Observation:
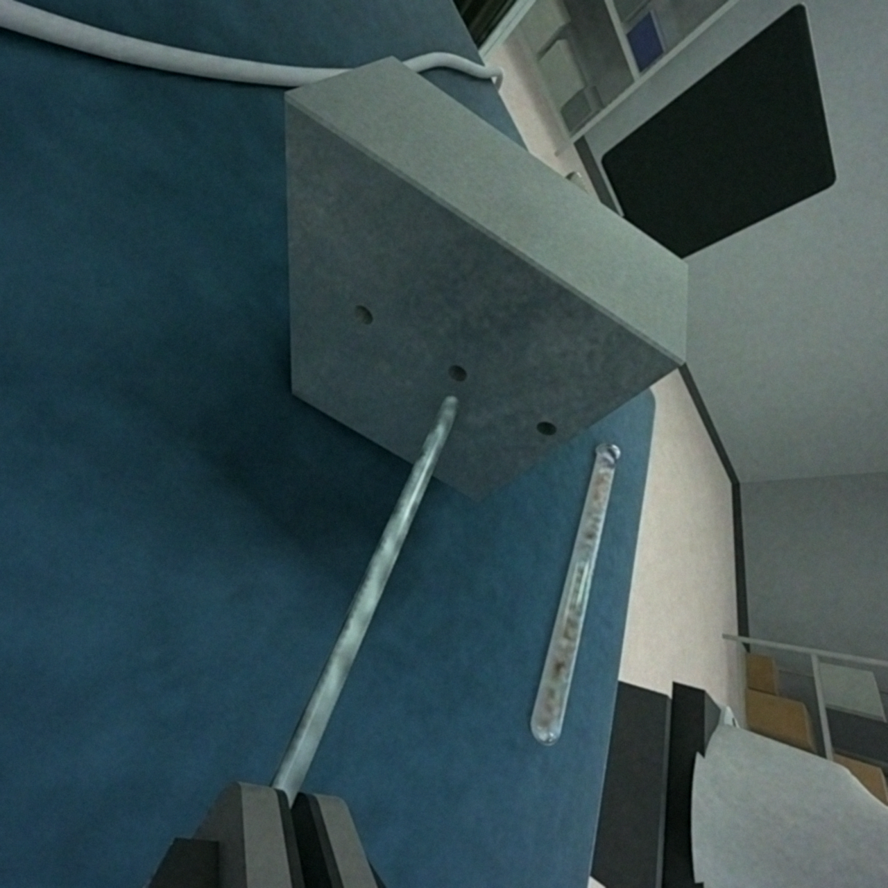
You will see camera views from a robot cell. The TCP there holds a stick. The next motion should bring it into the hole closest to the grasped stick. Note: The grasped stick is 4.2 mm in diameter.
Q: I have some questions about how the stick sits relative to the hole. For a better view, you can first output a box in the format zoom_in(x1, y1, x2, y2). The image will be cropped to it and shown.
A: zoom_in(350, 340, 520, 510)
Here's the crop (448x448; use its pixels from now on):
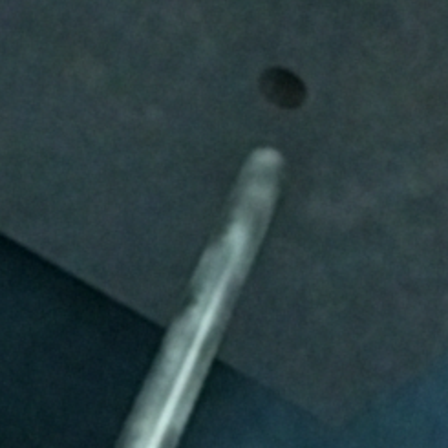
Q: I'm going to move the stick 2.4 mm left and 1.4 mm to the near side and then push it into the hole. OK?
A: No. Tilt the stick's rear end 4° left, pivoting on its leading end. Then make that move, and guide it straight in.
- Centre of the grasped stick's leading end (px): [271, 158]
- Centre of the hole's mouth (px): [282, 88]
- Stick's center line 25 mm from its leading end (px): [177, 372]
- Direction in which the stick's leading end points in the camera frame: [0.33, -0.79, 0.52]
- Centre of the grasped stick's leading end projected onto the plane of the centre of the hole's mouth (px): [298, 108]
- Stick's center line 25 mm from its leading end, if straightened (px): [160, 362]
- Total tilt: 4°
